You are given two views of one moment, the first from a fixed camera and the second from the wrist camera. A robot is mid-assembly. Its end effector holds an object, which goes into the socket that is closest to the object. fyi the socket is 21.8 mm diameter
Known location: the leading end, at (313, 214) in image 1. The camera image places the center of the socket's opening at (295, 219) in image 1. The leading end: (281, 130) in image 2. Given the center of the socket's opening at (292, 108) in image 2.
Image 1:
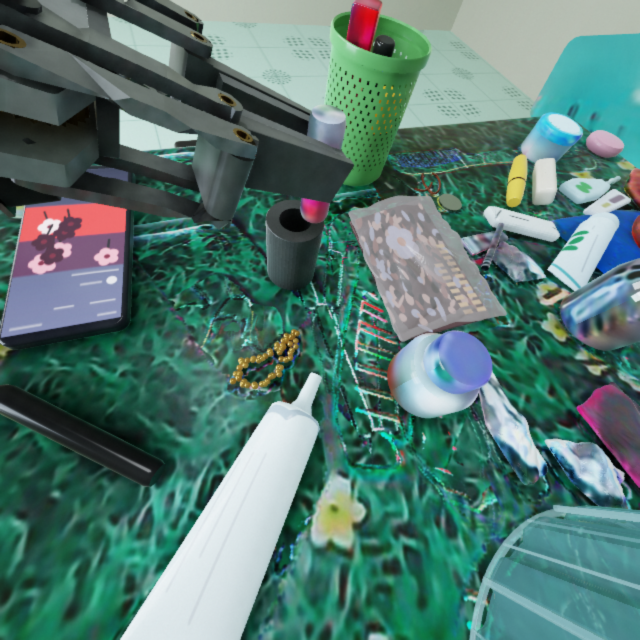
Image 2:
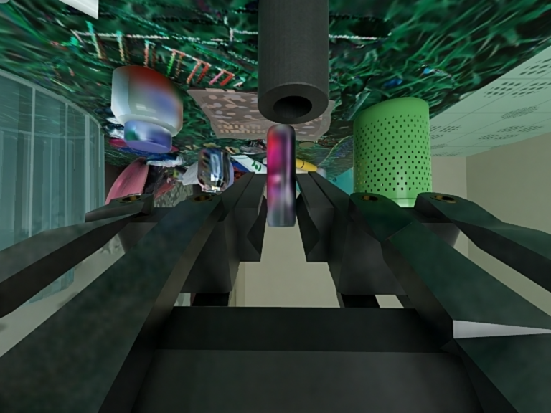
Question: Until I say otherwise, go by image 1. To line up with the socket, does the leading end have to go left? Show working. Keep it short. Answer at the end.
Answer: Leading end at (313, 214), socket at (295, 219)
Gap along the axis ≈ 8.3 mm
Pushed straight in, it lands at (312, 224)
Its miss has a component of 17.0 px right
Scale that way ≈ 1.49 px/mm
Offset = 17.0 / 1.49 = 11.4 mm
=> Yes

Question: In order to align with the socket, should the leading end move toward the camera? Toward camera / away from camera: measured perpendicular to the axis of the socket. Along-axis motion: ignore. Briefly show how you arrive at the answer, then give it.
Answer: Image 1: leading end at (313, 214), socket at (295, 219)
Image 2: leading end at (281, 130), socket at (292, 108)
Let g be the gap along the axis, d the offset away from image 1's camera, and s the offset to the right in image 1
s ≈ 11.4 mm
In image 1 it looks 4.8 mm out along the axis: 0.73 g + 0.69 d - 0.03 s = 4.8
In image 2 it looks -6.9 mm across the axis (right is positive): 0.87 d - 0.5 s = -6.9
Solving: g = 8.3 mm, d = -1.4 mm
=> No

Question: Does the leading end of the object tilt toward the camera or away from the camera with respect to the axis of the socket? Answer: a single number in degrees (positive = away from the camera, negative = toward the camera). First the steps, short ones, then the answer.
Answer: Leading end at (313, 214)
50 mm back along its center line: (325, 134)
If it were straight, that would be at (326, 134)
The difference has a component of 0.3 px away from the camera
At about 1.17 px/mm, that's 0.3 / 1.17 = 0.3 mm
Its tail end leans asin(0.3 / 50) = 0° that way
=> 0

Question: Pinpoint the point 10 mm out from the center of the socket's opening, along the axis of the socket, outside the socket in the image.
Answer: (296, 208)

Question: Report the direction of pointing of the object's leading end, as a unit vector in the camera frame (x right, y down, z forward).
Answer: [-0.14, 0.46, 0.88]

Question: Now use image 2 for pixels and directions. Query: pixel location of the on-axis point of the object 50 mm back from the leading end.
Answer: (281, 211)

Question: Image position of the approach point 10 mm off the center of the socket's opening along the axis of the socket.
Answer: (292, 125)

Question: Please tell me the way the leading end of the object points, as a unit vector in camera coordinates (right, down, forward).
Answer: [0.00, -1.00, 0.04]

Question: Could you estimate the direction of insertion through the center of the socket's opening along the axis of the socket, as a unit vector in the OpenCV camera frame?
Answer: [0.01, -1.00, 0.03]

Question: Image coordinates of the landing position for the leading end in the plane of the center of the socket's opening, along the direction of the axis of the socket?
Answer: (281, 117)

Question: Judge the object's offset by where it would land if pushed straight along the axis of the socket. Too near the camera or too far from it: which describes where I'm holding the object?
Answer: Too far from it.

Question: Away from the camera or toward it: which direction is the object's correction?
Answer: Toward the camera.
